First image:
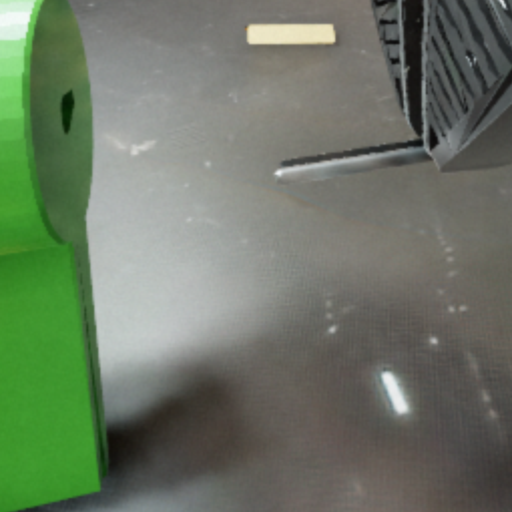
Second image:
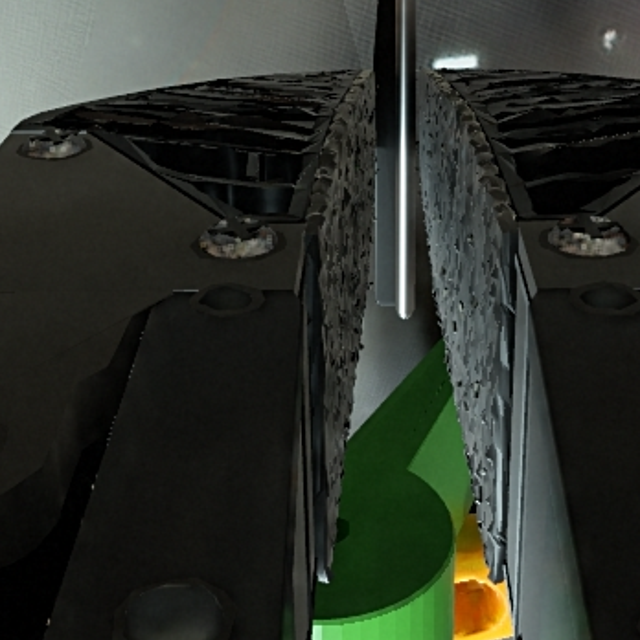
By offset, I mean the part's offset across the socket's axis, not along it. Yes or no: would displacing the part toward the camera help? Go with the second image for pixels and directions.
Yes

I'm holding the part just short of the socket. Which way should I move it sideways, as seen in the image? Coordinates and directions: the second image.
Left.

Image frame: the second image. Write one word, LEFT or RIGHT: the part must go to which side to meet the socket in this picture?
LEFT

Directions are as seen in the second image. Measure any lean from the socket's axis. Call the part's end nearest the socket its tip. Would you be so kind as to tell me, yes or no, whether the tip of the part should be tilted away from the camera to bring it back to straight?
No
